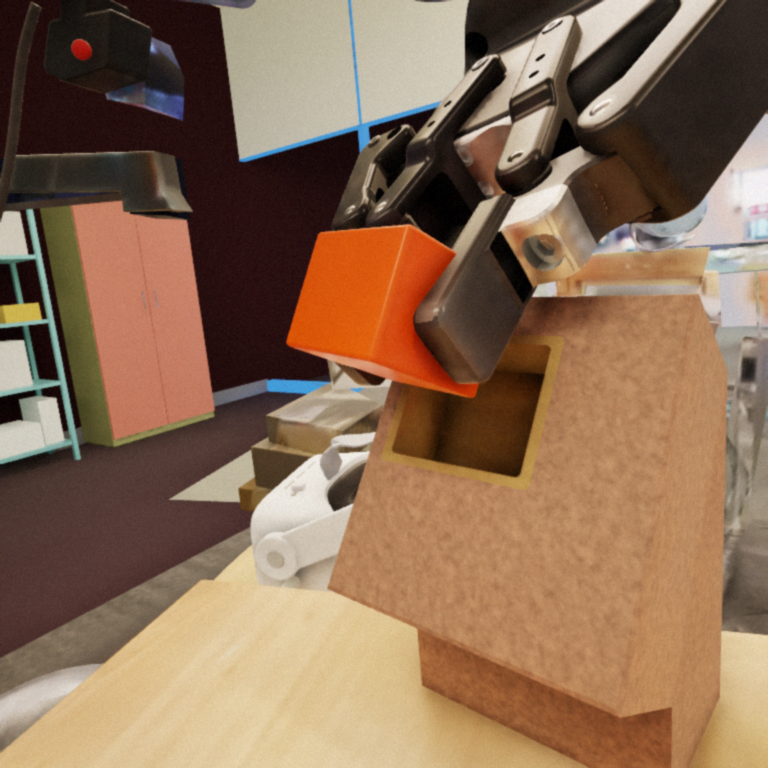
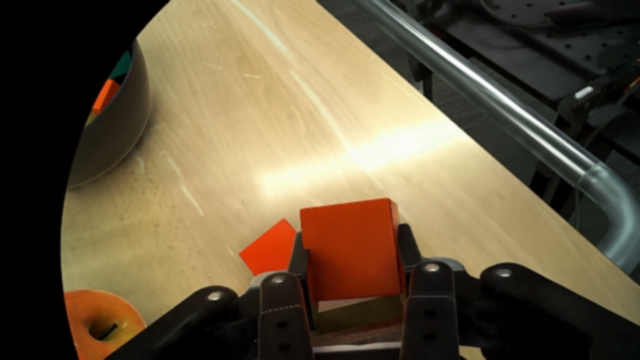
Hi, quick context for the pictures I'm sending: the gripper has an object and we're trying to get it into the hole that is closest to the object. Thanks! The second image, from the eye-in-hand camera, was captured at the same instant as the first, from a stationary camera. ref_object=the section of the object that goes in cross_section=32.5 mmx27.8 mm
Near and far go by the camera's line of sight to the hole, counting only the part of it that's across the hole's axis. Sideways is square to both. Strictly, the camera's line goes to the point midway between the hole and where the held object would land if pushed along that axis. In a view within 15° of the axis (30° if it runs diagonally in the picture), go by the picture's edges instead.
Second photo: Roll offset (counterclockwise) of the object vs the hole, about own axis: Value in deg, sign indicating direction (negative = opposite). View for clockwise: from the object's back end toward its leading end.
-7

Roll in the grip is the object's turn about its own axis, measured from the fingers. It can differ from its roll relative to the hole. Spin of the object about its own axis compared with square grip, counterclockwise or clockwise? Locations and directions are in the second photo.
clockwise

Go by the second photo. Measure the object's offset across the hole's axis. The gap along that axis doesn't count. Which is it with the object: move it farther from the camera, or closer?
Move it farther from the camera, 13.8 mm.

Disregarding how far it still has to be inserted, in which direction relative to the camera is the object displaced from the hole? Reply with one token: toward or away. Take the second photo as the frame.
toward

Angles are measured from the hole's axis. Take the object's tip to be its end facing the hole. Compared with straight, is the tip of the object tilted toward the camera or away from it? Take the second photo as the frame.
The tip is tilted 7° toward the camera.

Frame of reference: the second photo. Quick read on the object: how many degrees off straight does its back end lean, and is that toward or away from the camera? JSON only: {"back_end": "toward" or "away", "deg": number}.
{"back_end": "away", "deg": 7}

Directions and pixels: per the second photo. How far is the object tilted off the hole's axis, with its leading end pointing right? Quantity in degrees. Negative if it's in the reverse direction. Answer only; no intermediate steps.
-9

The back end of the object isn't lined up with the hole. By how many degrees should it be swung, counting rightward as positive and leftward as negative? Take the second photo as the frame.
-9°

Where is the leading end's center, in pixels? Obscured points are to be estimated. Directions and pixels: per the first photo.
x=442, y=335

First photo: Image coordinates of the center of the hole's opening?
x=466, y=401

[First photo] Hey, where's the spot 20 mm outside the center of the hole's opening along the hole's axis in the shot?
x=424, y=371

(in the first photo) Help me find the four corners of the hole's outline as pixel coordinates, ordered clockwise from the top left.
x=424, y=340, x=551, y=345, x=519, y=478, x=390, y=452

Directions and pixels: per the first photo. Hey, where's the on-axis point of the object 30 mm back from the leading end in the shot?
x=350, y=294

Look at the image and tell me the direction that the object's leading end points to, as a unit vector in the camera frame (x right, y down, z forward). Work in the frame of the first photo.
[0.72, 0.24, 0.65]

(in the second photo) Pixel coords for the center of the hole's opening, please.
x=355, y=314

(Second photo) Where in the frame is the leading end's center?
x=360, y=294

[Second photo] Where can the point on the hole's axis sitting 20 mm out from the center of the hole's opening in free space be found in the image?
x=341, y=265

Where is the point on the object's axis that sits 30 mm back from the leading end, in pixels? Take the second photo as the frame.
x=351, y=212

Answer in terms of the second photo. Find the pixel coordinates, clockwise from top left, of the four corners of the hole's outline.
x=315, y=313, x=398, y=292, x=404, y=315, x=304, y=339

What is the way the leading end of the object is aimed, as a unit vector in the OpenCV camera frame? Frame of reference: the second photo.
[0.11, 0.98, -0.14]

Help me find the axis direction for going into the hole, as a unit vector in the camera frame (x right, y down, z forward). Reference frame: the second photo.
[0.27, 0.96, -0.02]

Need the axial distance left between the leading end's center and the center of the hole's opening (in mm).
10.3 mm

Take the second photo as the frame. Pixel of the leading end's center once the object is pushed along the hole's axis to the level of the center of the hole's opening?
x=368, y=321

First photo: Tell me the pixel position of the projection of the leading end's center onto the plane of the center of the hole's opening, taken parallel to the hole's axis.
x=462, y=352

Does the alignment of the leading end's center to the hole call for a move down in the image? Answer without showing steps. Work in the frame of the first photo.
yes

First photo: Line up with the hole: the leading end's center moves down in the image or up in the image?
down
